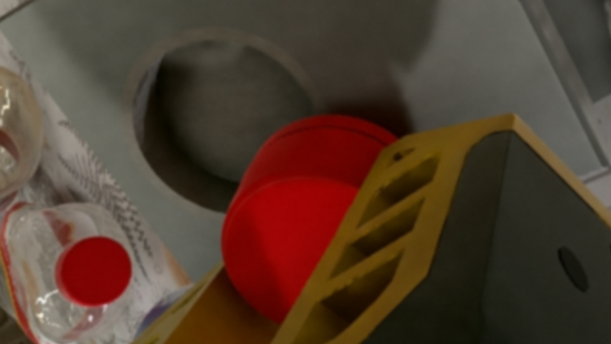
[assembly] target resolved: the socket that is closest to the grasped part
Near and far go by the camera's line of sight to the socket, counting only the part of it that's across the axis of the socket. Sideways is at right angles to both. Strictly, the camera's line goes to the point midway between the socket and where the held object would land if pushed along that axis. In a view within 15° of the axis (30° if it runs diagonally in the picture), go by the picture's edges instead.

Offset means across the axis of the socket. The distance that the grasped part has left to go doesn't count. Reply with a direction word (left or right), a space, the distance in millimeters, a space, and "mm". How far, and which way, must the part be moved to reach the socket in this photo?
left 21 mm
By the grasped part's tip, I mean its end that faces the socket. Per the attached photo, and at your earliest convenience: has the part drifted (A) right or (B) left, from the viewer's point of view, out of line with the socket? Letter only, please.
A
